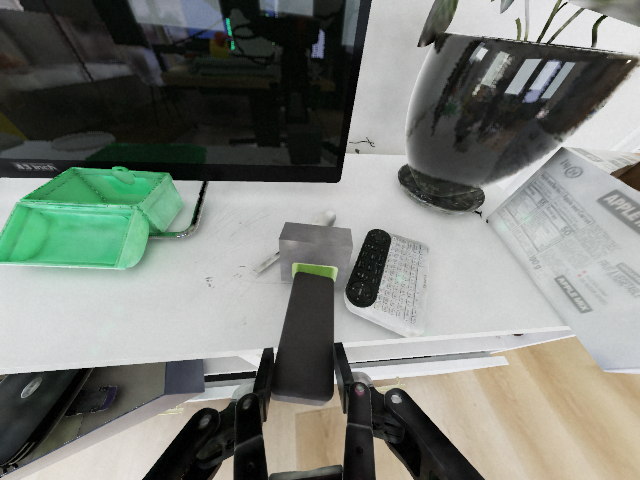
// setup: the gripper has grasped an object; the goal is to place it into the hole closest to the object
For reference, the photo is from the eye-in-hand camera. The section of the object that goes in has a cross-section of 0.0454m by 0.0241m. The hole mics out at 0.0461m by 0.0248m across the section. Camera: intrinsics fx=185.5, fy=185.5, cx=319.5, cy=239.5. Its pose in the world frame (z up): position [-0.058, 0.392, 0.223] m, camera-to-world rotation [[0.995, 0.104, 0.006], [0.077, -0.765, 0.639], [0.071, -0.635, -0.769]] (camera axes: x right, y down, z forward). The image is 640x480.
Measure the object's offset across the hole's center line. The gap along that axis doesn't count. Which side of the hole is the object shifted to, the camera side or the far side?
The far side, 4.6 mm.
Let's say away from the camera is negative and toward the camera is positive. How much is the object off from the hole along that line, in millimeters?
-4.6 mm
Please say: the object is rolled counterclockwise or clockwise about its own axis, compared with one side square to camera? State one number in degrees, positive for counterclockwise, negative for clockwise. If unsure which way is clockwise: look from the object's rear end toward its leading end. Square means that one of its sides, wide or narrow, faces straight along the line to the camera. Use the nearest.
-8
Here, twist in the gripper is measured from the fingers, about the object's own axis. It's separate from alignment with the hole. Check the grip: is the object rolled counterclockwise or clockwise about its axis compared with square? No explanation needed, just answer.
Clockwise
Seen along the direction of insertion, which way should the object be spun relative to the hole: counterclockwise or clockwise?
It should be spun counterclockwise.
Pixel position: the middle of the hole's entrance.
[314, 273]
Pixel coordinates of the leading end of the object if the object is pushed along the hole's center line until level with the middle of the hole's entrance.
[313, 275]
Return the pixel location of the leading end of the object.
[313, 279]
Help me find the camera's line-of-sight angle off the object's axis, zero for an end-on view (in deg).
50
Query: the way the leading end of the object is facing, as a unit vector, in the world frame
[0.00, 0.98, -0.22]
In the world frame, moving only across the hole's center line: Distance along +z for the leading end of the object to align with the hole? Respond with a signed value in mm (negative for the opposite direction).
+4.5
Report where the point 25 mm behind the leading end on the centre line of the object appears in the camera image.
[311, 297]
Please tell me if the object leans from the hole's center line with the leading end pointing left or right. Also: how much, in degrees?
0°
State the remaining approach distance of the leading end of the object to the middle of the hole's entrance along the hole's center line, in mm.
5.9 mm
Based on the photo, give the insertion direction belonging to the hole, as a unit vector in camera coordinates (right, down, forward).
[0.06, -0.61, 0.79]
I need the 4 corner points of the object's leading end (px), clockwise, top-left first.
[297, 269], [333, 277], [328, 288], [294, 281]
